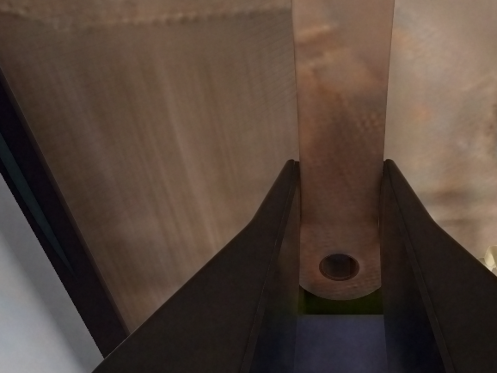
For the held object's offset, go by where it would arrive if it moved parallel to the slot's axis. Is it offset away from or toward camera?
Away
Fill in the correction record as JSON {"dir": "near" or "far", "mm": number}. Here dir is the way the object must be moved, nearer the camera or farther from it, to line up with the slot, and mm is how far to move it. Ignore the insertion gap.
{"dir": "near", "mm": 2.6}
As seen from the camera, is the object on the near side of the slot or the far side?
far
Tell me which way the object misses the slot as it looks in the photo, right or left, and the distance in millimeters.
Left, 4.3 millimeters
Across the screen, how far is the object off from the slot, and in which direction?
4.3 mm to the left
